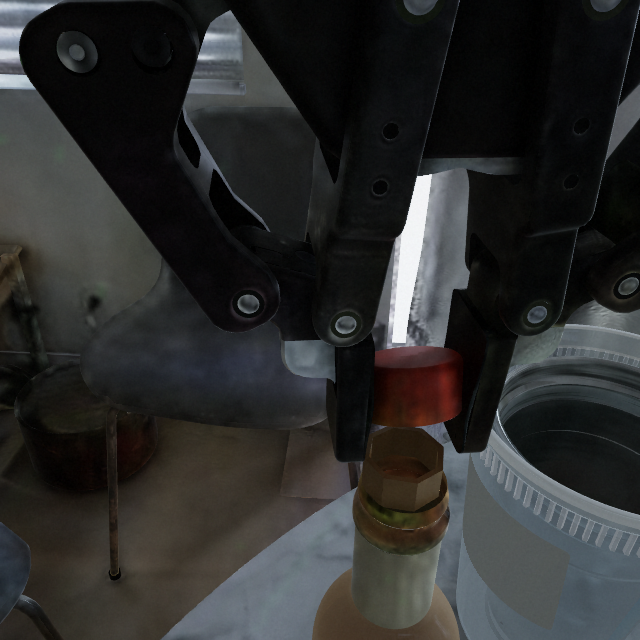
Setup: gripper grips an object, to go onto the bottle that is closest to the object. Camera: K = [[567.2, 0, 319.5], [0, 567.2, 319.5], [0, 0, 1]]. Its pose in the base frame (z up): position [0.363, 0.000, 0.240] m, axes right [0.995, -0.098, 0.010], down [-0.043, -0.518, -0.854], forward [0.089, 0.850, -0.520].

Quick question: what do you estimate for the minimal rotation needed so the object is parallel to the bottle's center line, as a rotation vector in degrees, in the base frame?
[22, 2, 0]

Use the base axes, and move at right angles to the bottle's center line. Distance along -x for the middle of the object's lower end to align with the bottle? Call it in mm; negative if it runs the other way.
+1

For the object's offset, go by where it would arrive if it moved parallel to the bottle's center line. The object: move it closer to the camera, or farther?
Closer

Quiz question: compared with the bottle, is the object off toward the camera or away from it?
Away from it

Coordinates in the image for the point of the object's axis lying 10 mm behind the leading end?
[408, 369]

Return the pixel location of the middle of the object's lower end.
[410, 409]

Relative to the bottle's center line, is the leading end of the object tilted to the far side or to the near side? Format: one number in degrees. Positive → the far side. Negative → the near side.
-21

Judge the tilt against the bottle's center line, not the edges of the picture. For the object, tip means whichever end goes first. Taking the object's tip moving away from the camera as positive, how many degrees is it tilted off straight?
-21°

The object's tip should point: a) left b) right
a

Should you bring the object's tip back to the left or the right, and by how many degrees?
The left, 9°

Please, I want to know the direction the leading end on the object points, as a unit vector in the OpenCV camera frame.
[0.06, 0.98, 0.16]

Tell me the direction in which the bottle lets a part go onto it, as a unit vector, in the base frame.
[0.00, 0.00, -1.00]

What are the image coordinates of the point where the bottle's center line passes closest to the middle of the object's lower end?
[408, 412]

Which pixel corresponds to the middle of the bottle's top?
[403, 452]

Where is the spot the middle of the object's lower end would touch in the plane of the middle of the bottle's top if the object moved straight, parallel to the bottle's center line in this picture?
[405, 449]
